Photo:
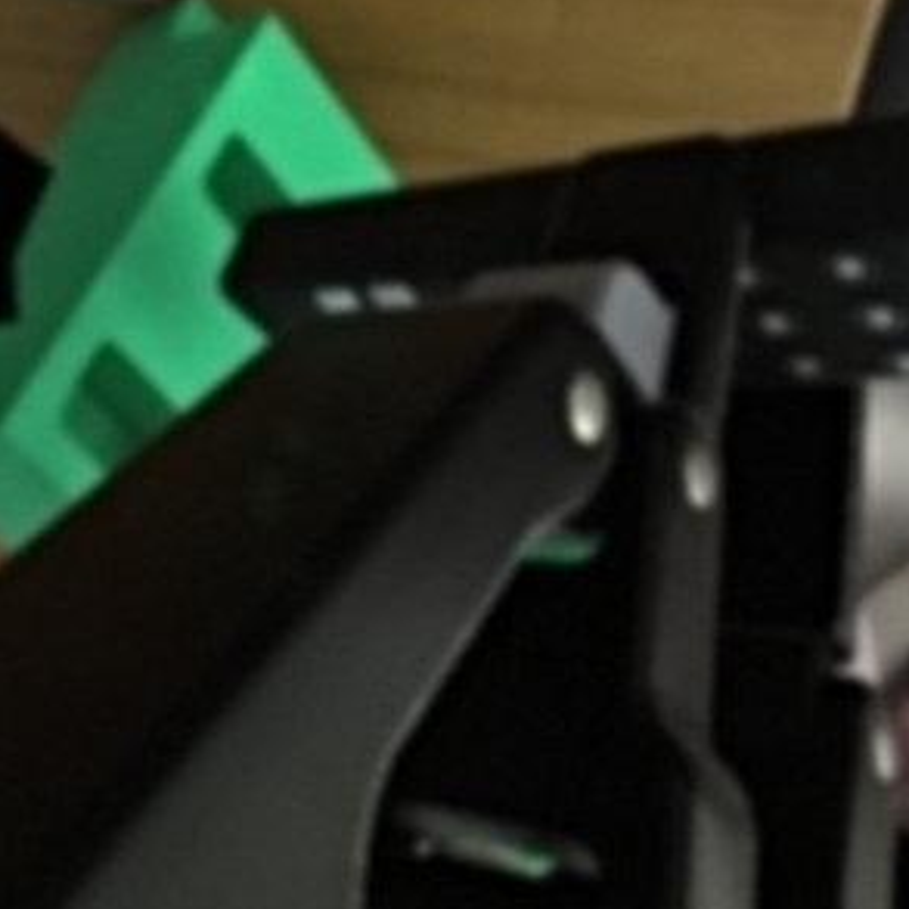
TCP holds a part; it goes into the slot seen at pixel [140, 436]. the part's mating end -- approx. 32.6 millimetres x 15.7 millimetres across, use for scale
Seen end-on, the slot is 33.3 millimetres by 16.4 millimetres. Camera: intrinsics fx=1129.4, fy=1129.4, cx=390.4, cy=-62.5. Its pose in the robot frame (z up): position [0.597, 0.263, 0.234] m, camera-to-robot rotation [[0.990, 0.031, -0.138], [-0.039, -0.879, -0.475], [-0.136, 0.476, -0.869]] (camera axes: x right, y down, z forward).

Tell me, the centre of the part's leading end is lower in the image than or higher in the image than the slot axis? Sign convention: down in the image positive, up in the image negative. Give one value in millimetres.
-19.8
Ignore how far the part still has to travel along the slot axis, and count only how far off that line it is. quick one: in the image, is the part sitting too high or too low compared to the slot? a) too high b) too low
a
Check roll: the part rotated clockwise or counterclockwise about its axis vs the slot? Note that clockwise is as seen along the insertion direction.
counterclockwise
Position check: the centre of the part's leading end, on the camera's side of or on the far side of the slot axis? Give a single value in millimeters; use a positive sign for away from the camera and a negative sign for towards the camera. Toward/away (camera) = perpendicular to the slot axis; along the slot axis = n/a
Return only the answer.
5.9
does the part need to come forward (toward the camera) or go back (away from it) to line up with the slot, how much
forward, 5.9 mm
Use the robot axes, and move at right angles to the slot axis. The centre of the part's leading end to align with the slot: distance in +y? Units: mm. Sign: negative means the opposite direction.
-9.5
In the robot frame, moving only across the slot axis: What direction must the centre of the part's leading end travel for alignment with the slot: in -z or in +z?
+z
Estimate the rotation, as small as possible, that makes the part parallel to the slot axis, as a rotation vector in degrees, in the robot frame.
[0, 1, 0]
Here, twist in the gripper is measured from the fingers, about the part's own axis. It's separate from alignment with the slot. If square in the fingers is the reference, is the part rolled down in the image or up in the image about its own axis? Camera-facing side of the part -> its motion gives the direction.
down
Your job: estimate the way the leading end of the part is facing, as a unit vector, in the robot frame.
[-0.85, -0.46, -0.27]
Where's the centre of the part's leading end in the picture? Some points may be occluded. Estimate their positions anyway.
(279, 302)
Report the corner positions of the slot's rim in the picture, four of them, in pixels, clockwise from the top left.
(105, 332), (219, 451), (175, 541), (50, 420)
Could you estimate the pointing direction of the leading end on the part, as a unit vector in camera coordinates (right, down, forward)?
[-0.78, 0.25, 0.57]
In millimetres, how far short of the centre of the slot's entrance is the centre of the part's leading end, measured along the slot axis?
26.6 mm
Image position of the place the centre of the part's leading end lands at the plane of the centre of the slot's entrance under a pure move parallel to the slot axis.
(169, 312)
